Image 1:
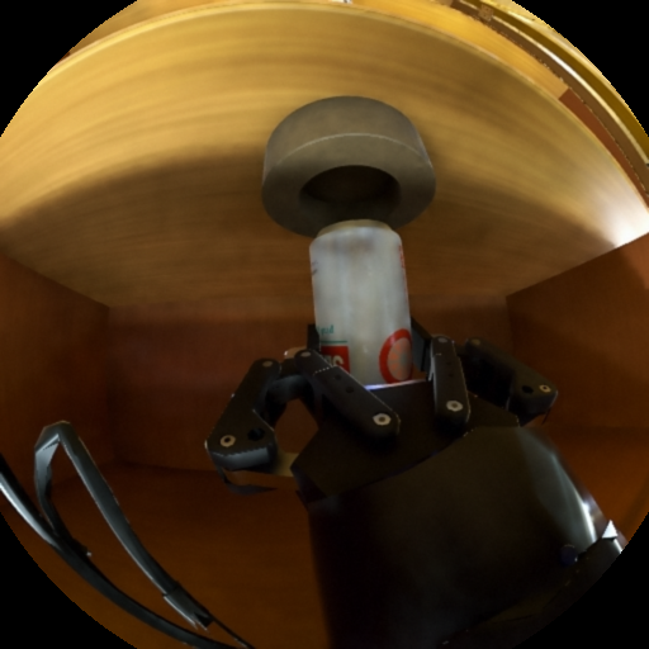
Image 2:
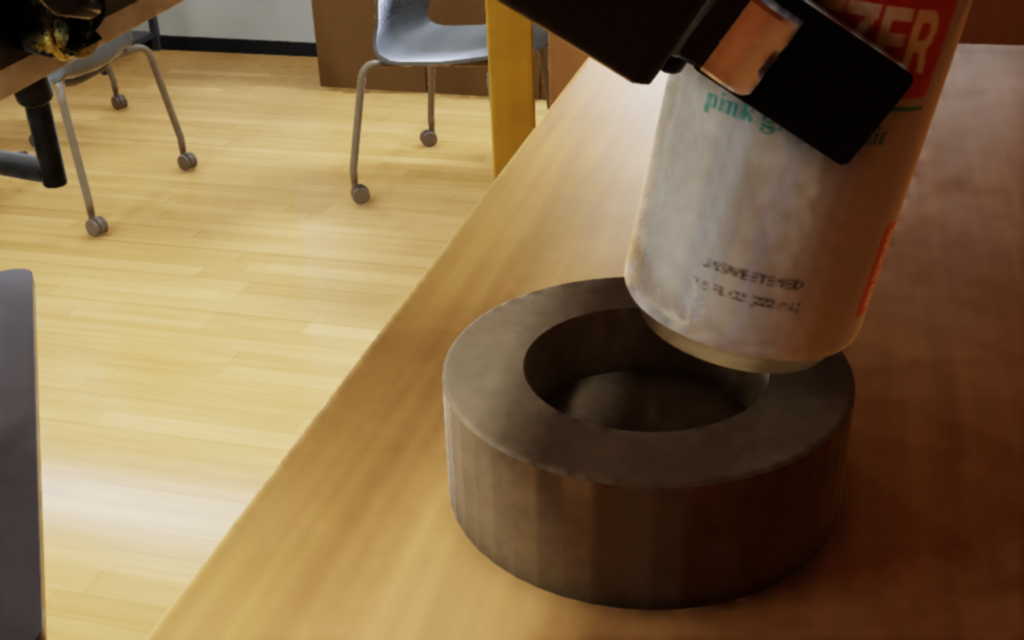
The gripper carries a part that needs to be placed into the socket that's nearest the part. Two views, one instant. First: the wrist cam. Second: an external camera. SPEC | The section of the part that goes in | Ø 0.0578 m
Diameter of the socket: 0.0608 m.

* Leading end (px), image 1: (353, 232)
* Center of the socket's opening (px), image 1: (350, 200)
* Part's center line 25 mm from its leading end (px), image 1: (358, 270)
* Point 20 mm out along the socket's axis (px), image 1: (354, 229)
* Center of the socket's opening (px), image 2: (645, 364)
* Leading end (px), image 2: (732, 326)
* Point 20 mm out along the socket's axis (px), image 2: (647, 292)
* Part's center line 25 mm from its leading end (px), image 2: (758, 233)
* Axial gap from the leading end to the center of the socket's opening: 0.0099 m
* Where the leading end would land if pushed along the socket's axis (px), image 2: (729, 361)
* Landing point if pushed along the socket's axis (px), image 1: (352, 219)
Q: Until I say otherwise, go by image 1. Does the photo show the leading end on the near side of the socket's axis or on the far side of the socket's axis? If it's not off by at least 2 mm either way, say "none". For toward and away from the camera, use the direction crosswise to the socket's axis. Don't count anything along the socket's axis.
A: Far side
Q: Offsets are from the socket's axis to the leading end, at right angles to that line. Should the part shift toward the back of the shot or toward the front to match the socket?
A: Toward the front
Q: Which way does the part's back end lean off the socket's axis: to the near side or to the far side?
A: Far side
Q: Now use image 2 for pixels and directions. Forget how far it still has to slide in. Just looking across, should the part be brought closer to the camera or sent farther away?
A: closer
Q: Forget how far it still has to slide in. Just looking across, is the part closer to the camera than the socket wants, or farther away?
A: farther away
